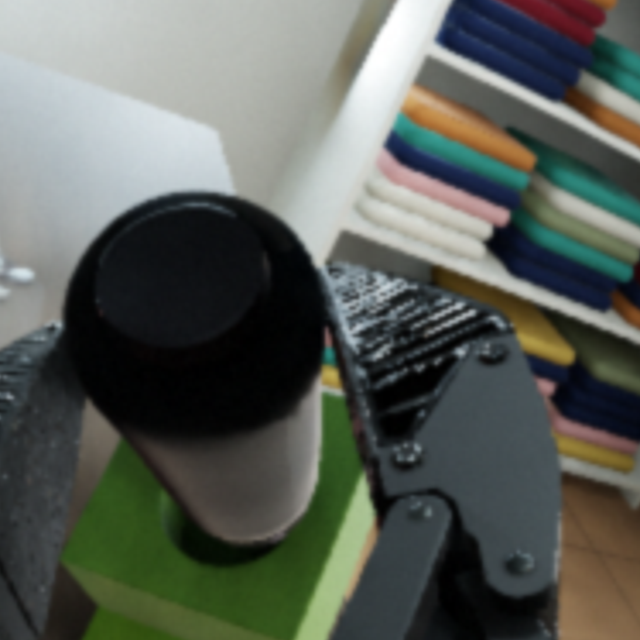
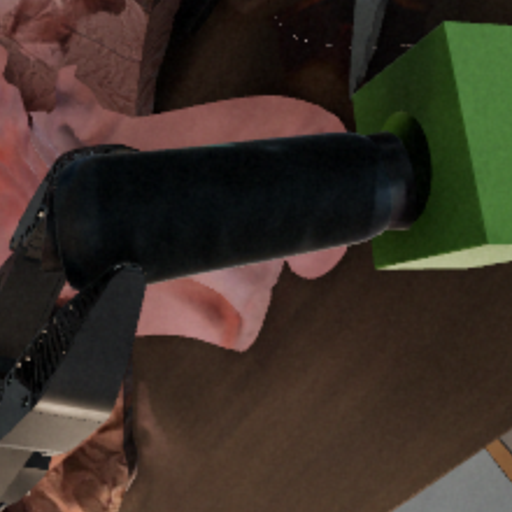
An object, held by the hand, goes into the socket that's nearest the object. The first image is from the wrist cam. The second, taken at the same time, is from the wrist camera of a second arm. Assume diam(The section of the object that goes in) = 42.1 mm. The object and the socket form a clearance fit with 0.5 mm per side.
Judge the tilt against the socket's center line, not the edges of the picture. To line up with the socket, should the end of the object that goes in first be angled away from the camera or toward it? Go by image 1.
toward
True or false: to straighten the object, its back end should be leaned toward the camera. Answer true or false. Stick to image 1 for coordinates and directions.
false
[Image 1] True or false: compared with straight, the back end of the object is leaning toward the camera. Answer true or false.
true
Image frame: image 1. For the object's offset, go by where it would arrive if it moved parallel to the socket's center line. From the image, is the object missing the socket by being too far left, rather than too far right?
No
